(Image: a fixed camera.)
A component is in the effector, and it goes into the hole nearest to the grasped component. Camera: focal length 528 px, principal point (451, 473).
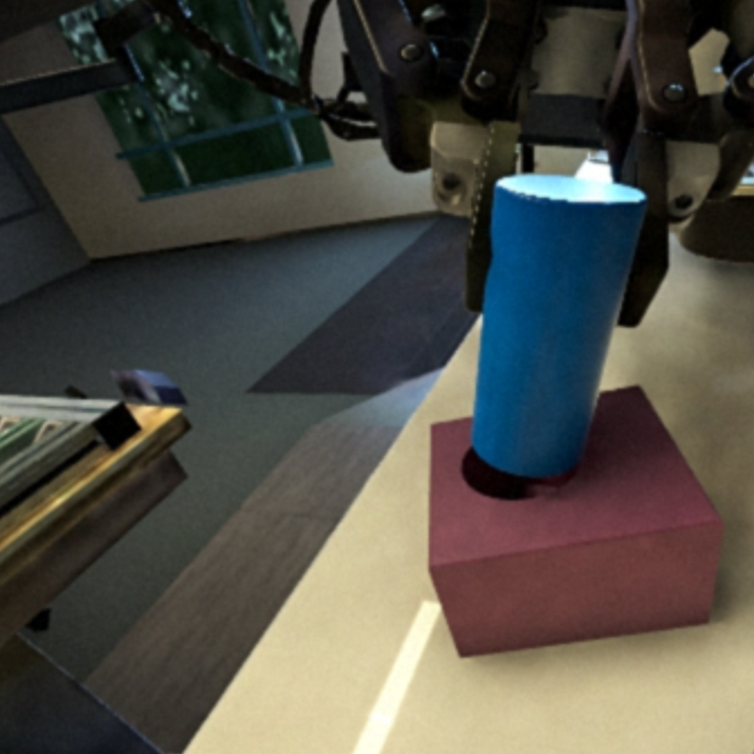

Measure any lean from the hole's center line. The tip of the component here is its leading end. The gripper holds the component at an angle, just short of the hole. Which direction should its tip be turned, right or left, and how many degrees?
Right, 15 degrees
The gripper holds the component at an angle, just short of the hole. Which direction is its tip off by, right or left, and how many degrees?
Left, 15 degrees
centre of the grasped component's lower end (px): (526, 444)
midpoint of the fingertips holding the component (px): (552, 293)
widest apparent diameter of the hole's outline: 122 px
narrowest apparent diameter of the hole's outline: 75 px
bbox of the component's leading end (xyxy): [470, 414, 583, 478]
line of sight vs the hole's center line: 52°
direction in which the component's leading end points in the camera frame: [-0.06, 0.79, 0.61]
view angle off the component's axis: 57°
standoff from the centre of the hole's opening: 6.2 mm
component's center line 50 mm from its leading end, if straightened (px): (498, 251)
